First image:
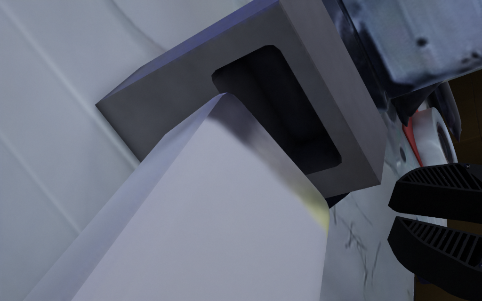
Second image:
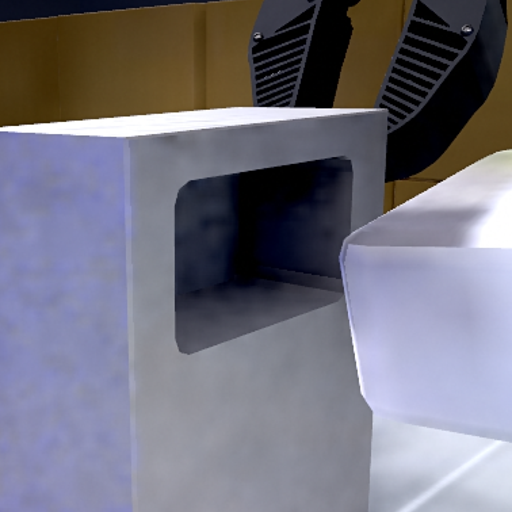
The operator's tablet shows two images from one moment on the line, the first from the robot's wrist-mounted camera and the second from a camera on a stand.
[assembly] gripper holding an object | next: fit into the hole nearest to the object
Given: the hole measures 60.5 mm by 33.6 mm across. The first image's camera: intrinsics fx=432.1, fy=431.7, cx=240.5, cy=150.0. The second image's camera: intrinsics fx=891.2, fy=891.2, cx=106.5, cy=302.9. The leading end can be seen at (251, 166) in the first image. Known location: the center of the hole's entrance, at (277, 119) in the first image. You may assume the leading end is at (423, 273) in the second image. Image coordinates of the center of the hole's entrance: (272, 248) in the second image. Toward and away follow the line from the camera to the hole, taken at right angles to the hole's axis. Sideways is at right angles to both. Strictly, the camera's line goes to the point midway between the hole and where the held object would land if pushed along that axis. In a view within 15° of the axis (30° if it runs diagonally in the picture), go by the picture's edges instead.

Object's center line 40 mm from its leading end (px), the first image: (220, 241)
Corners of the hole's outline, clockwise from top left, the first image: (207, 74), (274, 40), (345, 163), (279, 183)
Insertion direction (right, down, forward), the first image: [0.33, -0.56, 0.76]
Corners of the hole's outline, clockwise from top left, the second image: (173, 183), (353, 153), (348, 297), (175, 359)
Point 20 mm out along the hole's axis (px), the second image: (357, 260)
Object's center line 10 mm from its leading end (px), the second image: (476, 274)
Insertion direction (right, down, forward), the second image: [-0.69, -0.17, 0.70]
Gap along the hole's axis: 33.4 mm
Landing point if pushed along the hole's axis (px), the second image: (272, 250)
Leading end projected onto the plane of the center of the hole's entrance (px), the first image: (276, 119)
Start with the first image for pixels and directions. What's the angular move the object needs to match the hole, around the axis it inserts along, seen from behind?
10 degrees clockwise
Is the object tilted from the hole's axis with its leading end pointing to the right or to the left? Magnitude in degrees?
Left, 3 degrees
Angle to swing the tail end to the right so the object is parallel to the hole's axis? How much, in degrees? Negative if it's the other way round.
-3
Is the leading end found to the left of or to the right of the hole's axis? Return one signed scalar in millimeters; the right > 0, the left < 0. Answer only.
-0.3
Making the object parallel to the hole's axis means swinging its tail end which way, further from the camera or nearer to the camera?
Further
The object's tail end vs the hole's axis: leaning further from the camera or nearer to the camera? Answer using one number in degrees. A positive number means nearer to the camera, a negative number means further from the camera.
7
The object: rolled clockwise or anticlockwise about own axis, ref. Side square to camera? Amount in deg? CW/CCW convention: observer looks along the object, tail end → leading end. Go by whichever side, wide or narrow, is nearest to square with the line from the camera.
Clockwise, 30 degrees
